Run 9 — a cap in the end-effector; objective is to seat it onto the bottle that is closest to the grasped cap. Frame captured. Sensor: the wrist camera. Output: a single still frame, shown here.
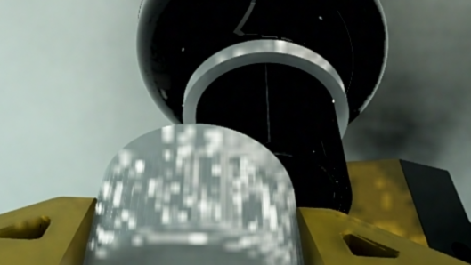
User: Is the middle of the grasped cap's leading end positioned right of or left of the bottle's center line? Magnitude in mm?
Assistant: 11 mm left

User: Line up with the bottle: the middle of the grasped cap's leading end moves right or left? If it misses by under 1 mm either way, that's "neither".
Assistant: right

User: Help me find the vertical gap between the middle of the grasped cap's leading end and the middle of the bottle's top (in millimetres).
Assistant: 4

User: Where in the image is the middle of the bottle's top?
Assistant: (271, 200)

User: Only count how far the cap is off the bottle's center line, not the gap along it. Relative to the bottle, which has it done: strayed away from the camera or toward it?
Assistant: toward

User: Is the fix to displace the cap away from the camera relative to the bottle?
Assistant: Yes

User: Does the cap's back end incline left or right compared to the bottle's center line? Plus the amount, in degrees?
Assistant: 0°

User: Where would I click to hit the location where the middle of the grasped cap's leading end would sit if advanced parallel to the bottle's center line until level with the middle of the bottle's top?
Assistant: (196, 183)

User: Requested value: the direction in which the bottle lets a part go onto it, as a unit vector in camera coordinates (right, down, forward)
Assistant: [0.06, -0.54, 0.84]

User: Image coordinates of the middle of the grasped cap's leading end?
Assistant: (196, 202)

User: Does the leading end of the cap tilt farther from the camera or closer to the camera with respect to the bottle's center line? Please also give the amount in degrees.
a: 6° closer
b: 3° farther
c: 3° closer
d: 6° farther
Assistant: d

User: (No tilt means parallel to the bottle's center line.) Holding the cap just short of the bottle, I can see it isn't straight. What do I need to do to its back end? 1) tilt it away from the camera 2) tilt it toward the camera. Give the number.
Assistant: 1
